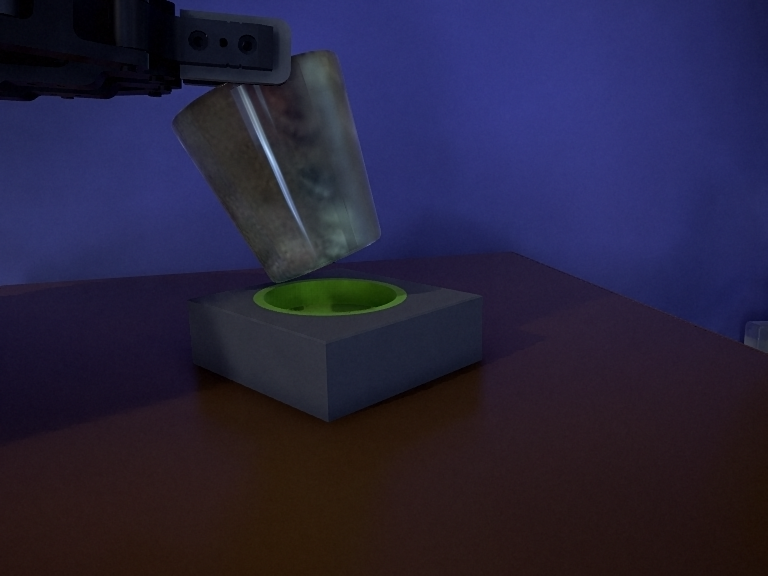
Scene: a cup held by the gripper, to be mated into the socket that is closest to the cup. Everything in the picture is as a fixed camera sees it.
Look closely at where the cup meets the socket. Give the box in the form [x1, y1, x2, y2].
[140, 0, 480, 340]
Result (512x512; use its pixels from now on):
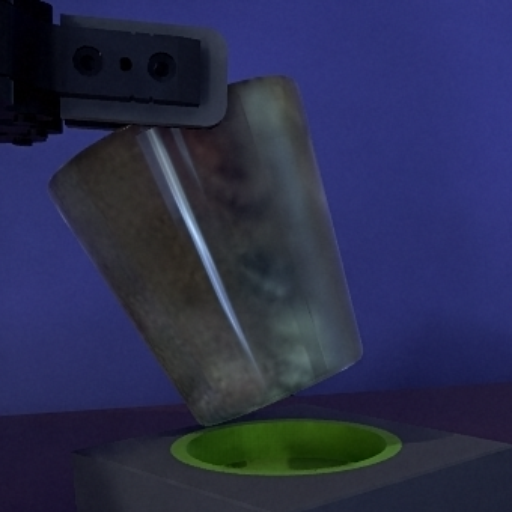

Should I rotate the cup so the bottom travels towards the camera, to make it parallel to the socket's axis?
No

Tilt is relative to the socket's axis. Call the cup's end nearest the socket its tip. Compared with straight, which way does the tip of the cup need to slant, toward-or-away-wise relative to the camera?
Away from the camera

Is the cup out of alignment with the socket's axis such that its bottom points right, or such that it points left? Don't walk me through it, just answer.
Right

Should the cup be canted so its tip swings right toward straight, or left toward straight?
Left

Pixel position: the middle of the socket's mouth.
(286, 444)

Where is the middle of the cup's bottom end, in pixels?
(283, 392)

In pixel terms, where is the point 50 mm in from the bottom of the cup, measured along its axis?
(209, 227)

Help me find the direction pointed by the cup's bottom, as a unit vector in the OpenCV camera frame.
[0.40, 0.91, 0.13]

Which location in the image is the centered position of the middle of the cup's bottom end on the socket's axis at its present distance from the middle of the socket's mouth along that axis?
(284, 391)

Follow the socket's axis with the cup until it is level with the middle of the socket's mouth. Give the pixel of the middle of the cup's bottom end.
(285, 445)
